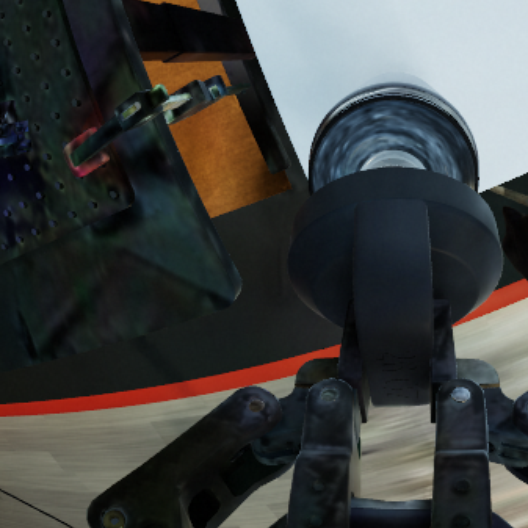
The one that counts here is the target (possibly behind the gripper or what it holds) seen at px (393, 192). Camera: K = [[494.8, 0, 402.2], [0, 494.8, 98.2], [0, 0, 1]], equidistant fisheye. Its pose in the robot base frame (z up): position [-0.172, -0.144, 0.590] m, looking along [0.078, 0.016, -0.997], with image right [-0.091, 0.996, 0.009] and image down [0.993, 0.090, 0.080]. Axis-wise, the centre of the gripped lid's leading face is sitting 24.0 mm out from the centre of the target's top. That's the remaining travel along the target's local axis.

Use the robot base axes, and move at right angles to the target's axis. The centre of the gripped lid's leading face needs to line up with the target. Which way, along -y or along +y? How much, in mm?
1.9 mm -y
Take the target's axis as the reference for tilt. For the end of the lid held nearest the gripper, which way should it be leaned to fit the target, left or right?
left
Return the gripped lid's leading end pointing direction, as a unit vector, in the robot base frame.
[-0.45, -0.07, -0.89]
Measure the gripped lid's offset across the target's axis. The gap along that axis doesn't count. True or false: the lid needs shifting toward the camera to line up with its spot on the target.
True
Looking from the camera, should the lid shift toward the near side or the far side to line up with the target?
Near side
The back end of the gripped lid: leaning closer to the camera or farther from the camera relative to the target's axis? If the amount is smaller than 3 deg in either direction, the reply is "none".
Farther
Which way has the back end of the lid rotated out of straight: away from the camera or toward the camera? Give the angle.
Away from the camera, 27°
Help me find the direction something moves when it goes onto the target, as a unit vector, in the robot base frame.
[0.00, 0.00, -1.00]
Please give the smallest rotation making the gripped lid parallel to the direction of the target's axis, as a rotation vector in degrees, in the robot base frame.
[4, -27, 0]
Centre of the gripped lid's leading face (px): (394, 244)
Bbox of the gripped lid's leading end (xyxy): [291, 166, 496, 302]
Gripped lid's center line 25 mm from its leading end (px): (396, 300)
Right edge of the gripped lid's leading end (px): (495, 242)
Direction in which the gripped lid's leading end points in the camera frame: [-0.03, -0.53, 0.85]
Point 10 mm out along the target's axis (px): (392, 199)
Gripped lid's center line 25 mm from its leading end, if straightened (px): (394, 272)
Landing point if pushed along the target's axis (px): (394, 223)
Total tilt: 27 deg
